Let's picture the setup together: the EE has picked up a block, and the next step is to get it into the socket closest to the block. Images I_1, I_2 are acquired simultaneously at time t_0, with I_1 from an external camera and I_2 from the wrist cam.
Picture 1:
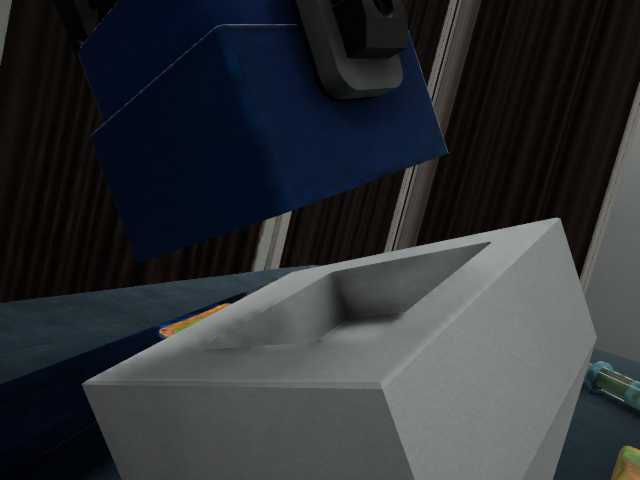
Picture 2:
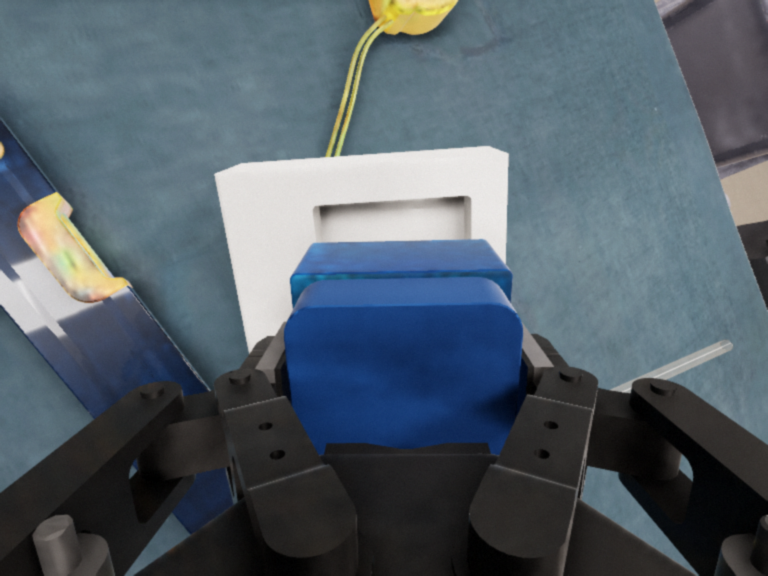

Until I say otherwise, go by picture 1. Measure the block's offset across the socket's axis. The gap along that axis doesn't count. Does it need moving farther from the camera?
Yes.

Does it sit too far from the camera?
No.

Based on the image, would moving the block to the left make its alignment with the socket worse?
Yes

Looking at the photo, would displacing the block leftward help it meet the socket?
No
